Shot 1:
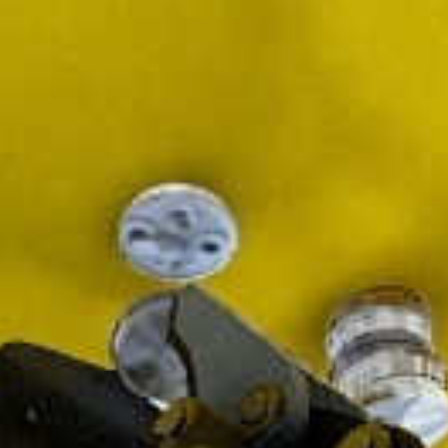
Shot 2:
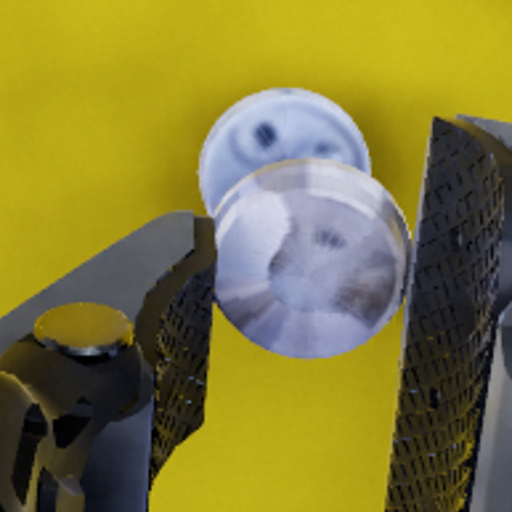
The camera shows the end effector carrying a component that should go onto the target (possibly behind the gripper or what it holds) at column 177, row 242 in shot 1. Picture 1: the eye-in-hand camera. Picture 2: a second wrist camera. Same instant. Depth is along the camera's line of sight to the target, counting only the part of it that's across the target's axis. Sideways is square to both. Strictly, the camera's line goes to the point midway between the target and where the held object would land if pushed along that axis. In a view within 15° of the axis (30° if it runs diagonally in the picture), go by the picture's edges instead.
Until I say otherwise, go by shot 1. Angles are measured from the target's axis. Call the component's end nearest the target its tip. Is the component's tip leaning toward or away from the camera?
It's leaning away from the camera.
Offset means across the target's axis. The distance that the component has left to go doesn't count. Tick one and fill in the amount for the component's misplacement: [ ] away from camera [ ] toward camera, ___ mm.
Toward camera, 1.5 mm
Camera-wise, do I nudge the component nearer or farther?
farther
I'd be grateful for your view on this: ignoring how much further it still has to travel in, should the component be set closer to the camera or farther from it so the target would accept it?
farther
